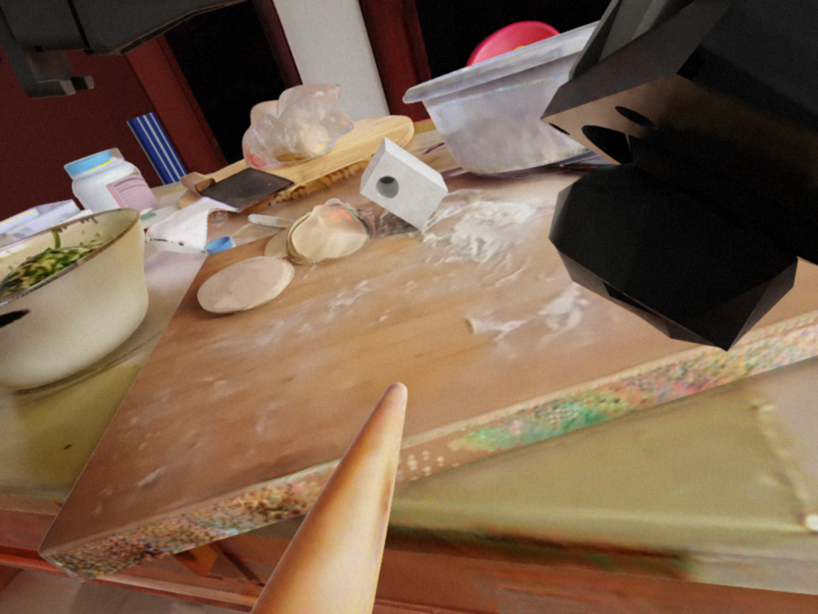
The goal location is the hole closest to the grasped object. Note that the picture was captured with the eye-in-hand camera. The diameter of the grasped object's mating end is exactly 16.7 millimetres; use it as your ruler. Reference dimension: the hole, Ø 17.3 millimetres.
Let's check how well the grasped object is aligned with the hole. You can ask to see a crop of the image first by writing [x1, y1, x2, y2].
[200, 80, 660, 540]
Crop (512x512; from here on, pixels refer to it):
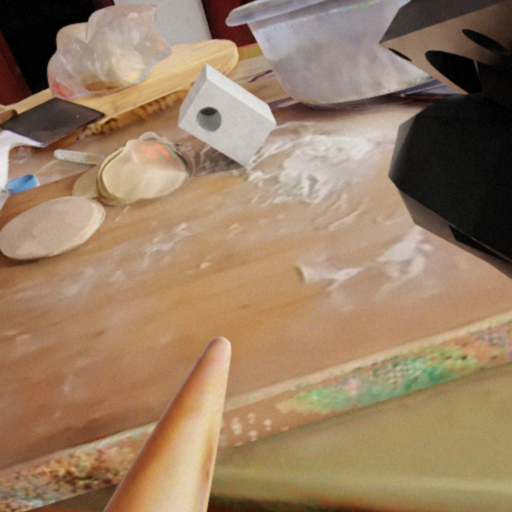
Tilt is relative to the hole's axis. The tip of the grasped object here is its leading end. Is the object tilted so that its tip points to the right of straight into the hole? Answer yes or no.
yes
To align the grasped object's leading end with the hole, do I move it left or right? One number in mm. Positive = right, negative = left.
0
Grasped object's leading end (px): (222, 340)
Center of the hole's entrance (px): (208, 120)
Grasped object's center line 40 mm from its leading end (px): (176, 462)
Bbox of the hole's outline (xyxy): [195, 107, 221, 132]
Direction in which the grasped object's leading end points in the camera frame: [0.24, -0.52, 0.82]
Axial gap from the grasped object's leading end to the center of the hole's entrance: 213 mm
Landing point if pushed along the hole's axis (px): (209, 120)
